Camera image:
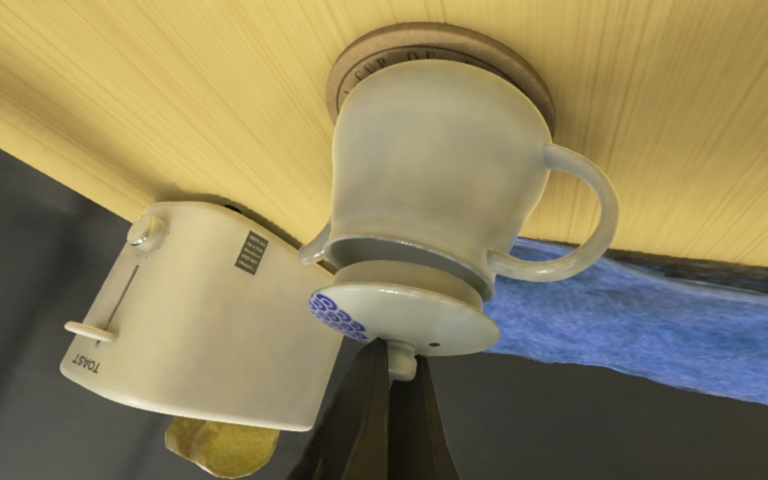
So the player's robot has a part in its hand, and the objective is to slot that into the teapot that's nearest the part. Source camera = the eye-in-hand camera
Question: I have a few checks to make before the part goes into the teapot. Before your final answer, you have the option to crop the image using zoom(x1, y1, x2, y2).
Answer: zoom(280, 140, 620, 480)
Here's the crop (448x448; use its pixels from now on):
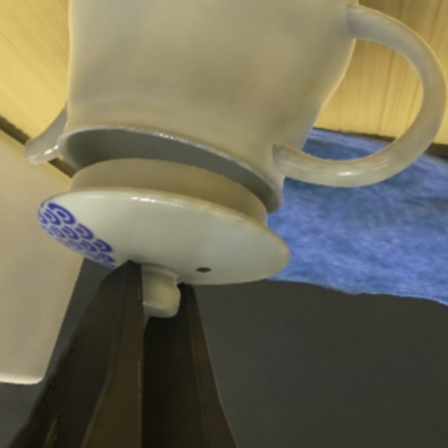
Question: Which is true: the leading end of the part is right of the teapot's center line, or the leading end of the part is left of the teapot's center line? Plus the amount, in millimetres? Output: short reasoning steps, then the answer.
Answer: Leading end at [166, 202], teapot at [165, 179]
Gap along the axis ≈ 6.6 mm
Pushed straight in, it lands at [173, 178]
Its miss has a component of 6.9 px right
Scale that way ≈ 3.72 px/mm
Offset = 6.9 / 3.72 = 1.9 mm
So: right, 1.9 mm
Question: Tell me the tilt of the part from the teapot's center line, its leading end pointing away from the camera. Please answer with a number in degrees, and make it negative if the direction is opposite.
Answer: 7
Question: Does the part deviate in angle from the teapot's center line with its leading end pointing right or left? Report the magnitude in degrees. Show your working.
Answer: Leading end at [166, 202]
20 mm back along its center line: [154, 277]
If it were straight, that would be at [146, 277]
The difference has a component of 7.2 px right
At about 4.07 px/mm, that's 7.2 / 4.07 = 1.8 mm
Its rear end leans asin(1.8 / 20) = 5° that way, so its leading end points left
So: left, 5 degrees
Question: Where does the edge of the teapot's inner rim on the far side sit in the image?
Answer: [159, 205]
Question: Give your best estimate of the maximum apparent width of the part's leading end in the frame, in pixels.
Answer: 199 px
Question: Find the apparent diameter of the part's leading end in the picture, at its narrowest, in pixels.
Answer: 74 px
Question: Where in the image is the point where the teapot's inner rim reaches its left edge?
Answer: [63, 150]
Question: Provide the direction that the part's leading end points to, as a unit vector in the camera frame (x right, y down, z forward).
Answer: [0.18, -0.86, 0.48]
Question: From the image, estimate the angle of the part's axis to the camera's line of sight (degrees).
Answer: 69 degrees
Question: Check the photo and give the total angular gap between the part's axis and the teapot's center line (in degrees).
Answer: 9 degrees
